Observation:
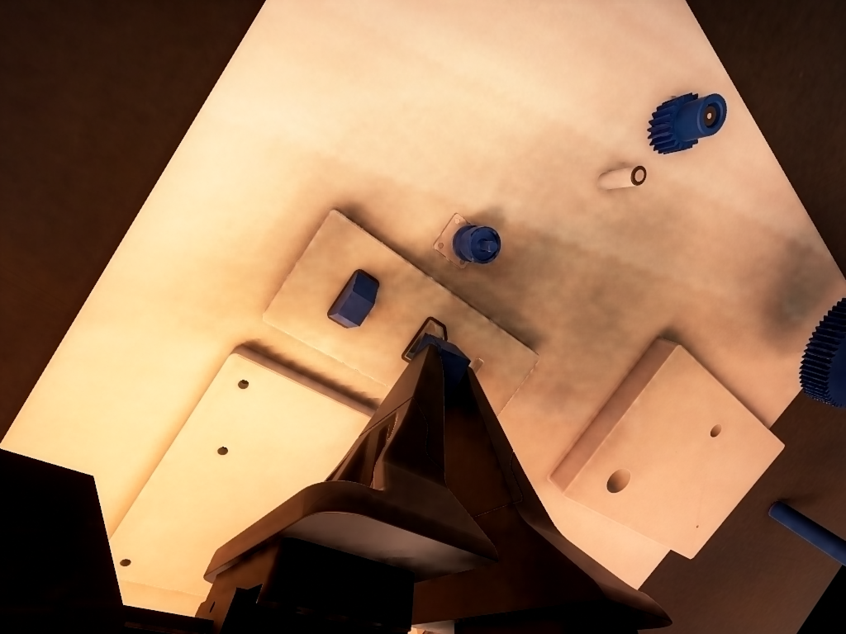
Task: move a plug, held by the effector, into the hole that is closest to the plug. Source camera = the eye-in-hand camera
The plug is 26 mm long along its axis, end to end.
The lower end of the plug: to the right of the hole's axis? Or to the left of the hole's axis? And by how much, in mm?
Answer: 2.3 mm left
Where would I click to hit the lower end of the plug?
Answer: [424, 353]
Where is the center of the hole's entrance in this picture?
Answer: [427, 344]
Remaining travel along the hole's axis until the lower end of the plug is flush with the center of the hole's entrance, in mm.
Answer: 3.7 mm
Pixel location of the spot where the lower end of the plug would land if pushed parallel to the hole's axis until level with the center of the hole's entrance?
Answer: [422, 350]
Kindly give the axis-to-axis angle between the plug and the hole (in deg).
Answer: 1
